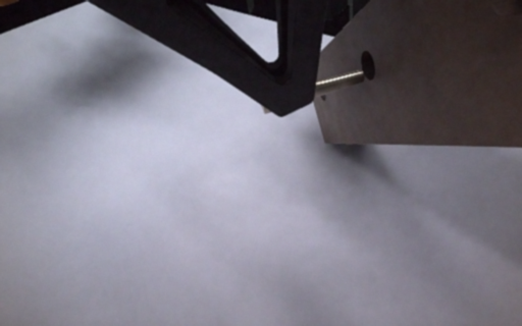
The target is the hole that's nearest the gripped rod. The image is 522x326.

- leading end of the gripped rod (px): (362, 75)
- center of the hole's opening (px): (367, 65)
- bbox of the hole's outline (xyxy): [361, 50, 375, 80]
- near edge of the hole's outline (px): (374, 63)
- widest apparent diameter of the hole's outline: 30 px
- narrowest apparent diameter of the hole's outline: 13 px
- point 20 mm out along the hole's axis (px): (318, 80)
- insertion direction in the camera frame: [0.95, -0.29, 0.06]
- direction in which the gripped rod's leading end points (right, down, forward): [0.96, -0.28, 0.04]
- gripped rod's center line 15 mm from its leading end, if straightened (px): (325, 86)
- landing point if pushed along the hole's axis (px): (367, 73)
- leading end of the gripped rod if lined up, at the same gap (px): (362, 67)

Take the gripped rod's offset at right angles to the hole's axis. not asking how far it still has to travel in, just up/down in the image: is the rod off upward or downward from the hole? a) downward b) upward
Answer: a

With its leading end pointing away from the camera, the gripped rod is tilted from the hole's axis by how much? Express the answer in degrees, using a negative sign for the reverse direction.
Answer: -1

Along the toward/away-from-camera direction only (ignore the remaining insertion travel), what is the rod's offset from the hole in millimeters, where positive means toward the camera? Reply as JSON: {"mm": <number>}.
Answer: {"mm": -1.8}

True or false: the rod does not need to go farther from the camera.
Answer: True
